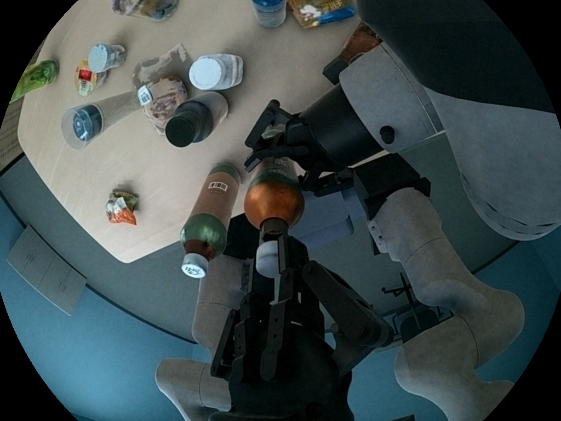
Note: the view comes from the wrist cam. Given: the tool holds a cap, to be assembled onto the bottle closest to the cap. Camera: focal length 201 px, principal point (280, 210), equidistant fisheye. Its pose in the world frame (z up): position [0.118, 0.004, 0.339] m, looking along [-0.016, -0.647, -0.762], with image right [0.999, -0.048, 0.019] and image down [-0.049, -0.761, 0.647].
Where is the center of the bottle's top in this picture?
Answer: (274, 238)

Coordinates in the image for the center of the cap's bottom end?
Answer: (274, 252)

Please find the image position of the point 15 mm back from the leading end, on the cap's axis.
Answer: (274, 266)

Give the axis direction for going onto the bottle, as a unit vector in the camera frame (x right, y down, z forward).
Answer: [-0.02, -0.65, 0.76]

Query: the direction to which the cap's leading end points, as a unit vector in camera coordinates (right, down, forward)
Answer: [-0.05, -0.59, 0.81]

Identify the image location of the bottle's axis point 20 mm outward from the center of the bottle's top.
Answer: (274, 256)

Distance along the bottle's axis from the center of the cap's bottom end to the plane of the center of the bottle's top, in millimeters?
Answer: 16 mm

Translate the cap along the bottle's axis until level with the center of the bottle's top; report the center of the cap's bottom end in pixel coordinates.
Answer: (274, 238)

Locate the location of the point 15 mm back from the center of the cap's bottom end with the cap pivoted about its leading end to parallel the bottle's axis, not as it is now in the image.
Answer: (274, 266)

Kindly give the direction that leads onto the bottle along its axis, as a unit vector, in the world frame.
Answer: [0.00, 0.00, -1.00]

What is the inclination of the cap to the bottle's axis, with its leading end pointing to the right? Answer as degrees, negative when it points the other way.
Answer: -1

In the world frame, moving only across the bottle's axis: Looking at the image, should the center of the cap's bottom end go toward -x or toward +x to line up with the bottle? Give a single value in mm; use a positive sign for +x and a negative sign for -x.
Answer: 0

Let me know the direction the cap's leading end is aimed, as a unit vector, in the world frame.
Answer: [-0.03, -0.07, -1.00]

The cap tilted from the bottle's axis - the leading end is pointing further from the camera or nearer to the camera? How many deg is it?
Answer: further, 4°

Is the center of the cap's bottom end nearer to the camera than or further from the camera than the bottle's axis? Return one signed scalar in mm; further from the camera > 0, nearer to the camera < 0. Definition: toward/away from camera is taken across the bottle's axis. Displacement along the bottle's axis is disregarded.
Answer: 0

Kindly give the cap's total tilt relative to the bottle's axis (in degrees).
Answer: 5°
